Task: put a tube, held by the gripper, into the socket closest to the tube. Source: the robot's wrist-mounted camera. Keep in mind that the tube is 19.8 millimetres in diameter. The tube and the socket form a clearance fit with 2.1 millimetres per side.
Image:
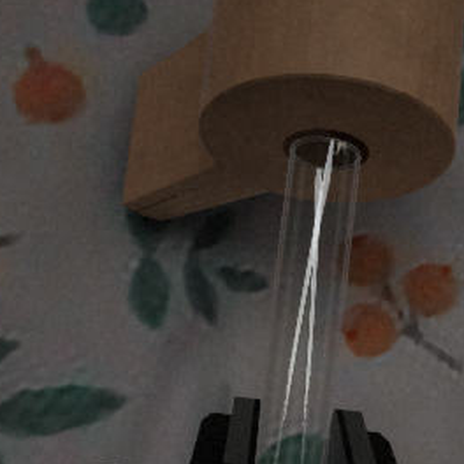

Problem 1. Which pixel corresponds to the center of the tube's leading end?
(325, 152)
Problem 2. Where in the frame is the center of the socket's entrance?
(325, 151)
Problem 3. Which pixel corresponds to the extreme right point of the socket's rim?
(368, 155)
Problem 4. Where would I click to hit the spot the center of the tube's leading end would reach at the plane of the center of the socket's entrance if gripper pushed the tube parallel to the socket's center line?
(326, 148)
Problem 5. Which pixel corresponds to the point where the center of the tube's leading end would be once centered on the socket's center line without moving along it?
(325, 155)
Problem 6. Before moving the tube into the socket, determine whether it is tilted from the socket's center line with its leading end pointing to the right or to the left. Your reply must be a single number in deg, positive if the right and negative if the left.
+1
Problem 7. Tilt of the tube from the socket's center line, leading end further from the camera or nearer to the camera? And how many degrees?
1° nearer
